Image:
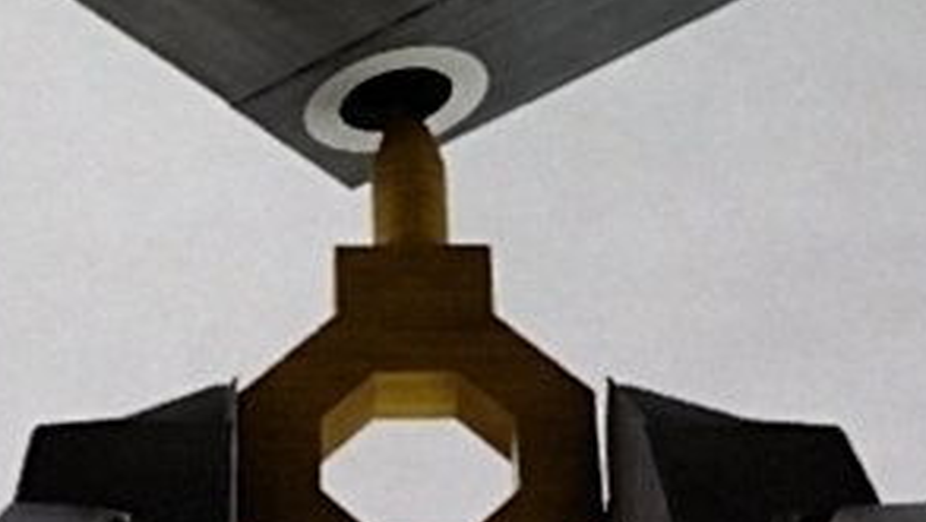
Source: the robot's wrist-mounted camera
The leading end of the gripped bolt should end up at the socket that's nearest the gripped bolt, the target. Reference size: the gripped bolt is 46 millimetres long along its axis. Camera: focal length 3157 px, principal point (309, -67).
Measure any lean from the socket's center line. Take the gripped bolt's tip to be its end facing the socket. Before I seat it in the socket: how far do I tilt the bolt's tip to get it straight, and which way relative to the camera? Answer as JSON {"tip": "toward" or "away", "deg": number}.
{"tip": "toward", "deg": 11.5}

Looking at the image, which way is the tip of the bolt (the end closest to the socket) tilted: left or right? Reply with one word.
right

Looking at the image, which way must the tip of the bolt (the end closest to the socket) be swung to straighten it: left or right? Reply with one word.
left

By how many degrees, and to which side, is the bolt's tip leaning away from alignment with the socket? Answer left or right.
10.7 degrees, right
